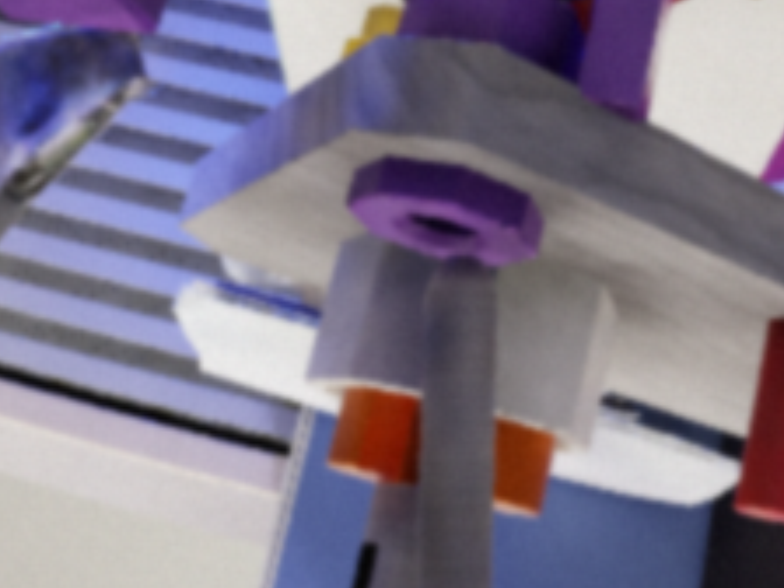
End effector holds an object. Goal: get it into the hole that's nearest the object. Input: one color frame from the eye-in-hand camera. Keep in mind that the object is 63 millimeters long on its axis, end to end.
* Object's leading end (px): [462, 258]
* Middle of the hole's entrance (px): [440, 233]
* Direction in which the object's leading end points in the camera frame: [0.01, -0.98, 0.21]
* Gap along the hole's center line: 0.22 cm
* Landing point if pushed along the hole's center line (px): [468, 237]

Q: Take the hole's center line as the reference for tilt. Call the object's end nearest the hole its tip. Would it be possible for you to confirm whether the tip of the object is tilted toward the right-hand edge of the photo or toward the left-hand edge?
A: It is tilted toward the left-hand edge.

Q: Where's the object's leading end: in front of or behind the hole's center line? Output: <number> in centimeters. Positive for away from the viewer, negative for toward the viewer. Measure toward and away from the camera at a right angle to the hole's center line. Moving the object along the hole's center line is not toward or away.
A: -0.09
